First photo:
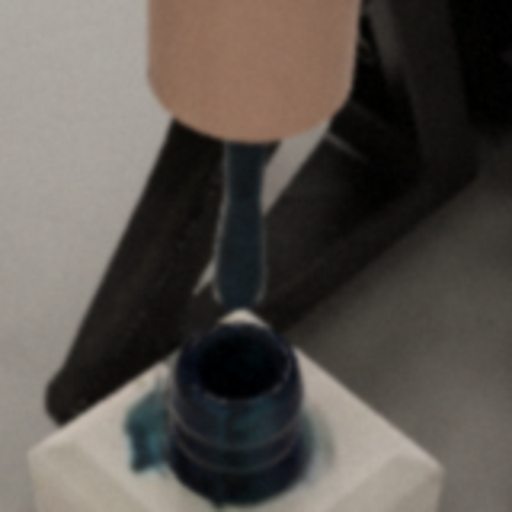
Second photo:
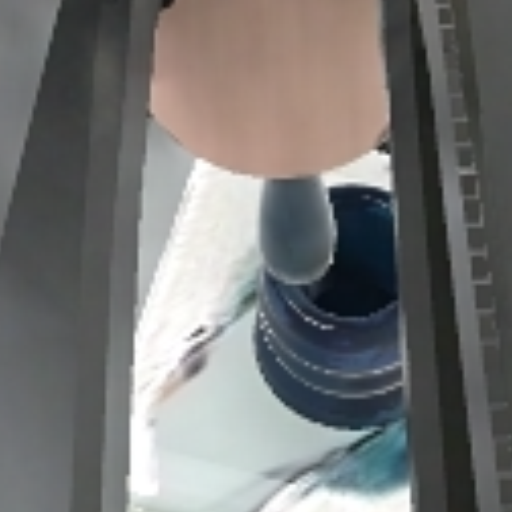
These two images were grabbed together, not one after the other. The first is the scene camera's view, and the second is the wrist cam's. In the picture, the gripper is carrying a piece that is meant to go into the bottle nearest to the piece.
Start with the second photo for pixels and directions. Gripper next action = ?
Move the piece 3.4 mm right and 1.8 mm away from the camera. Then push it straight in.
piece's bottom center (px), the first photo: [237, 300]
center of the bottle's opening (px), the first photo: [237, 362]
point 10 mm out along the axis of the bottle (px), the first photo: [238, 284]
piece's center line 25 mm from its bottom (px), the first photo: [249, 74]
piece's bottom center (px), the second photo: [298, 260]
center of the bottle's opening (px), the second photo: [352, 258]
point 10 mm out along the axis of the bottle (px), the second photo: [349, 189]
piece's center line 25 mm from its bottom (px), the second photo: [282, 51]
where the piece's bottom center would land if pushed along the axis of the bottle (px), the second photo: [300, 287]
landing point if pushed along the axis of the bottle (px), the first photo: [237, 331]
